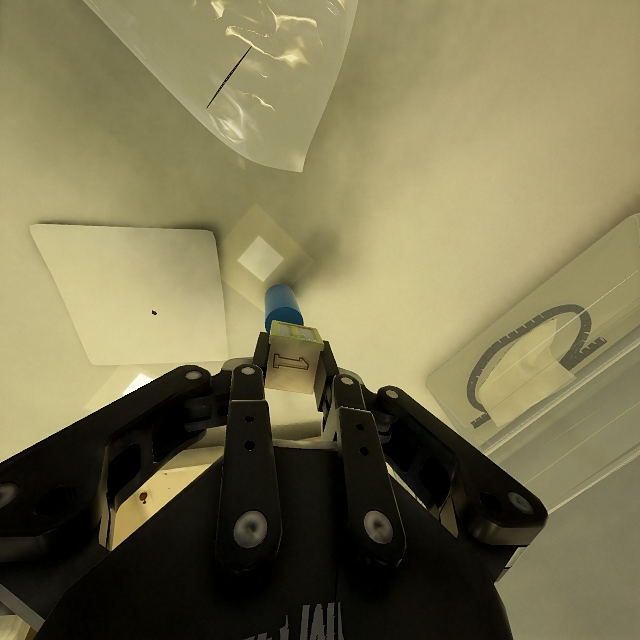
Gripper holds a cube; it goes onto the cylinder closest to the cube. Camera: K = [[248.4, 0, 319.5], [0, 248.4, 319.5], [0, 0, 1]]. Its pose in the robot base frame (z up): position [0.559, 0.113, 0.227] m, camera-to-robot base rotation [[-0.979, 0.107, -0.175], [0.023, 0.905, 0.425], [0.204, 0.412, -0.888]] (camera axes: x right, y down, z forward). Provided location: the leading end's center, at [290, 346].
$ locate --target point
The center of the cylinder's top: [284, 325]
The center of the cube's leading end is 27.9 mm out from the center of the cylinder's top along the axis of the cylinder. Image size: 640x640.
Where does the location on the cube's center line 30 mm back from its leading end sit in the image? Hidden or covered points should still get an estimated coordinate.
[293, 365]

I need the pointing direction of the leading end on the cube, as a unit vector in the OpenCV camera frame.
[-0.15, -0.24, 0.96]

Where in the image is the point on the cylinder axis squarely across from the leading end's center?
[288, 343]

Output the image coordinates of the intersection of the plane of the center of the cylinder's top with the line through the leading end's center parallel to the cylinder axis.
[287, 327]

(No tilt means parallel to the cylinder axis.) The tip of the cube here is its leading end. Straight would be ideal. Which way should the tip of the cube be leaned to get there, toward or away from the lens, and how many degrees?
Toward the lens, 11°

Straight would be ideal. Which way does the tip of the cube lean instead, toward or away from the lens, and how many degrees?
Away from the lens, 11°

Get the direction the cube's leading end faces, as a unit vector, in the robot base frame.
[-0.04, 0.19, -0.98]

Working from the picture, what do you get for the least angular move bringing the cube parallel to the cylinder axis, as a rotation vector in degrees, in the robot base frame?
[-11, -3, 0]

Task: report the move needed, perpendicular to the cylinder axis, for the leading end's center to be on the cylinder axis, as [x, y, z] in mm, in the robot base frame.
[1.6, -2.1, 0.0]

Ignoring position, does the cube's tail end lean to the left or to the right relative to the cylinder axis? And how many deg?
Left, 2°

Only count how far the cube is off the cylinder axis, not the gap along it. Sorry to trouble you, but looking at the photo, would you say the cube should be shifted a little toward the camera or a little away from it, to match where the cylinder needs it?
toward
